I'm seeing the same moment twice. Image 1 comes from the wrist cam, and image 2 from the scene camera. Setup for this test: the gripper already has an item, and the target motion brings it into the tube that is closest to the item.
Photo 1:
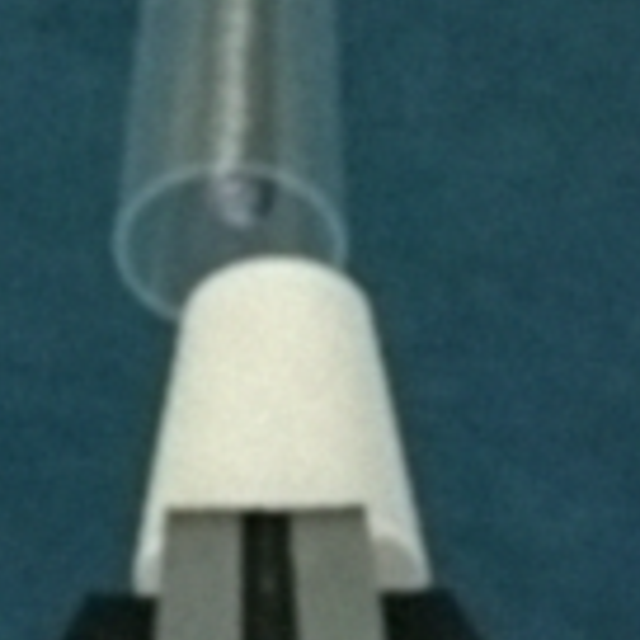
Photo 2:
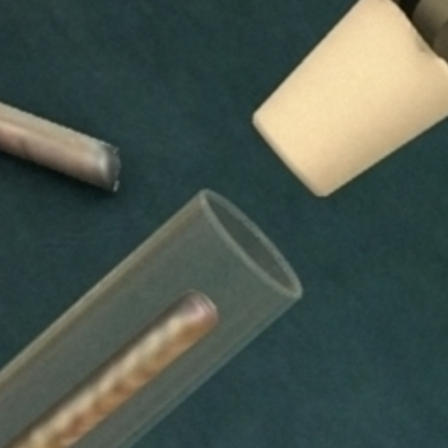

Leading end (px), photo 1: (276,315)
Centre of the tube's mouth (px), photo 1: (230,253)
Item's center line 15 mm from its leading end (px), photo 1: (278,464)
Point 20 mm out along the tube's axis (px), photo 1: (226,421)
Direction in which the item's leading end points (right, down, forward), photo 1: [0.01, -0.72, 0.69]
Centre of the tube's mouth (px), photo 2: (253,242)
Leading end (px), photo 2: (286,158)
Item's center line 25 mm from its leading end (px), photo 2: (418,46)
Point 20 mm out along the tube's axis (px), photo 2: (354,151)
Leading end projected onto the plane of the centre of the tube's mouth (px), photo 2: (224,215)
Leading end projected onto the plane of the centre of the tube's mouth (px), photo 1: (275,217)
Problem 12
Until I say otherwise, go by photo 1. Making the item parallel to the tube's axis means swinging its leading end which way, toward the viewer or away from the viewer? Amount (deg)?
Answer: Away, 4 degrees
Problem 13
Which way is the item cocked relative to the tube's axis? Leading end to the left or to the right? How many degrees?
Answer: 0 degrees
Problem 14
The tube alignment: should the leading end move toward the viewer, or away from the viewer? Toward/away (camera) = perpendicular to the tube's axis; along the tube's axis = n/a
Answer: Away
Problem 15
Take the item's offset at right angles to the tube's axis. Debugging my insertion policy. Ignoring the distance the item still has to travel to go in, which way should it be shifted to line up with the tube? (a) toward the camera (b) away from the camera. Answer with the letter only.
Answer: b
